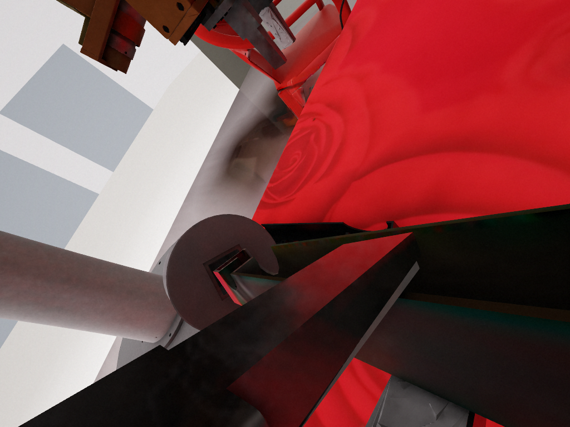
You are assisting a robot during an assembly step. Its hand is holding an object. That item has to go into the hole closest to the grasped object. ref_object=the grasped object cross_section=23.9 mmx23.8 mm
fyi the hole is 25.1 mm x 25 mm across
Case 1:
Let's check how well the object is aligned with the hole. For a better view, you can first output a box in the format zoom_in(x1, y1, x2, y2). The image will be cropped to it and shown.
zoom_in(170, 190, 310, 330)
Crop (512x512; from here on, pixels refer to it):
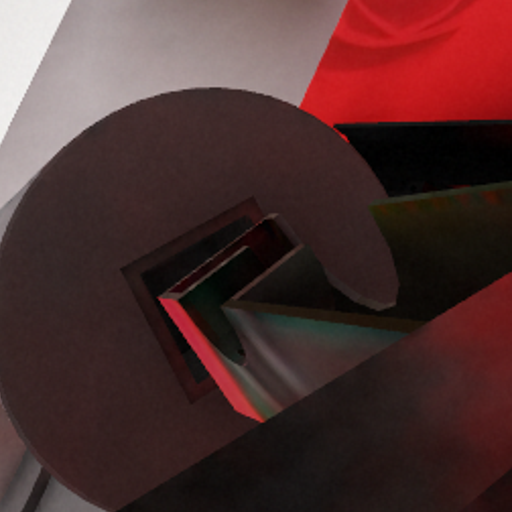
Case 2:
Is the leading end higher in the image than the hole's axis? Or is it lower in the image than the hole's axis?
Lower
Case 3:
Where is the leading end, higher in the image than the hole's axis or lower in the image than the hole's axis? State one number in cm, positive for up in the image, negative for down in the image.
-0.19
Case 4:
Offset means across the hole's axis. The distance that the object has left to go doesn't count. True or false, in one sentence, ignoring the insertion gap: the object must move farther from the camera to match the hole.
True, it must move farther from the camera.
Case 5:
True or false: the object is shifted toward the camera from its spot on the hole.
True
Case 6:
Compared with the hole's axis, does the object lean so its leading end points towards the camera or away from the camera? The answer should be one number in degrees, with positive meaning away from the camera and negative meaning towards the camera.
-0.8
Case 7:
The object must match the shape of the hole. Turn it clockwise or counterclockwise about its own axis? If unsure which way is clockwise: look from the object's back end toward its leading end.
Clockwise
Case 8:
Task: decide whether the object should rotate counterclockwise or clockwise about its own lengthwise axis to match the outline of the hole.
Clockwise
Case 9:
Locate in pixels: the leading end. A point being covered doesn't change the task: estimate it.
[252, 309]
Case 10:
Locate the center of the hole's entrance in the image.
[223, 296]
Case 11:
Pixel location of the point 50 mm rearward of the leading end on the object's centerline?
[379, 327]
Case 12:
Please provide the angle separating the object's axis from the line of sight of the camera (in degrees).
18.9°
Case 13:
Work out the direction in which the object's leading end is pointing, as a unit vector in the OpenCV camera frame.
[-0.49, 0.17, 0.86]
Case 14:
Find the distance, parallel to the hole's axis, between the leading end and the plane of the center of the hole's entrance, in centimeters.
2.93 cm
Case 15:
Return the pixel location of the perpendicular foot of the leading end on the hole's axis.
[269, 299]
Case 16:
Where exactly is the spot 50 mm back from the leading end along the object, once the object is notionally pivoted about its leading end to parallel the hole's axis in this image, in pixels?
[374, 323]
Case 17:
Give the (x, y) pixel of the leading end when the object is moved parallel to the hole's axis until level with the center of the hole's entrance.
[208, 304]
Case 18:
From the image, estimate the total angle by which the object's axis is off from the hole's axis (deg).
1.0°
